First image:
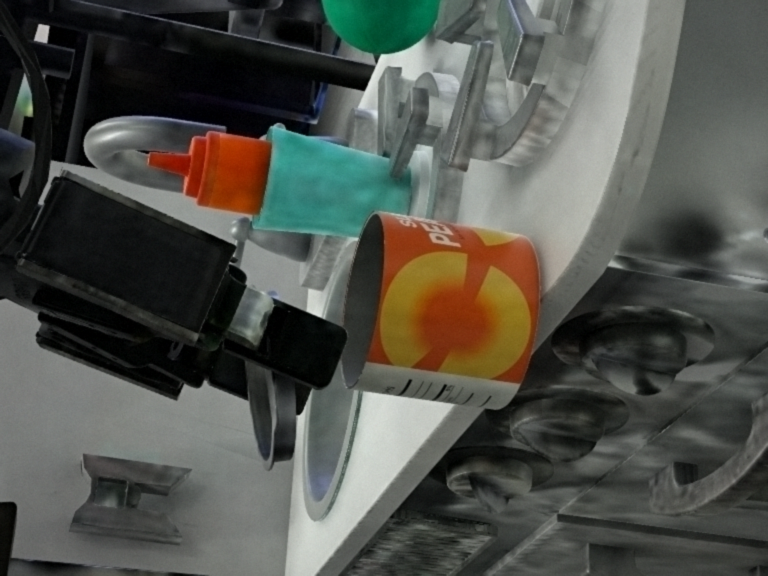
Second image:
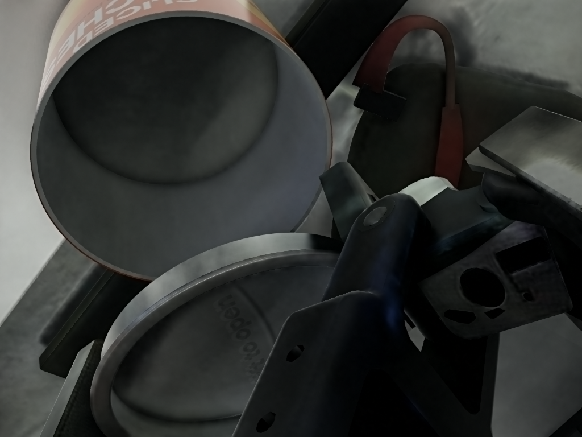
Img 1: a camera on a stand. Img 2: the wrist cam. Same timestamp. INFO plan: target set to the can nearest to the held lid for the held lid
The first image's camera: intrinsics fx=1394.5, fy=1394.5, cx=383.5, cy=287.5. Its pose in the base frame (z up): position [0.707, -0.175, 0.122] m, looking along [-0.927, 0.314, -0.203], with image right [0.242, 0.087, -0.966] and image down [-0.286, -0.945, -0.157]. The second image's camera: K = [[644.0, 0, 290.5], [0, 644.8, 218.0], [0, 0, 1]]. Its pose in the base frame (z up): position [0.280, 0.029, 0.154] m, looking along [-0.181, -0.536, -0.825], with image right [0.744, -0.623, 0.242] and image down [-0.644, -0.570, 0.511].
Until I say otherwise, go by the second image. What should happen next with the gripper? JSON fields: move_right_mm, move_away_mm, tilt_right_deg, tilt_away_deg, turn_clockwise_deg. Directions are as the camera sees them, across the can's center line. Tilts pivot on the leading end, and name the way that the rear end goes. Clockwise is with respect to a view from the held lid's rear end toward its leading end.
{"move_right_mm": -2.0, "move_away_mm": -31.3, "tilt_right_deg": -4, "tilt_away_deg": -13, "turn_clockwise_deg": 0}
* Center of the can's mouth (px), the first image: (362, 299)
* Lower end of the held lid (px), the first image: (280, 375)
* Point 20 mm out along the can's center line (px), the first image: (307, 290)
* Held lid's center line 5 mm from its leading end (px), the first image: (266, 376)
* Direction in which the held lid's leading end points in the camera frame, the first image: [0.97, -0.08, 0.23]
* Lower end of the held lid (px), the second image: (247, 337)
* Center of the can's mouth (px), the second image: (189, 161)
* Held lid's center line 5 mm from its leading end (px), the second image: (254, 356)
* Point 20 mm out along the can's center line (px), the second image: (201, 207)
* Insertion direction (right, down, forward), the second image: [-0.24, -0.51, 0.82]
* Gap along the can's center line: 24.0 mm
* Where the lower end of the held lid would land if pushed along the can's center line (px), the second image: (228, 271)
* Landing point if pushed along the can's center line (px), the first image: (346, 384)
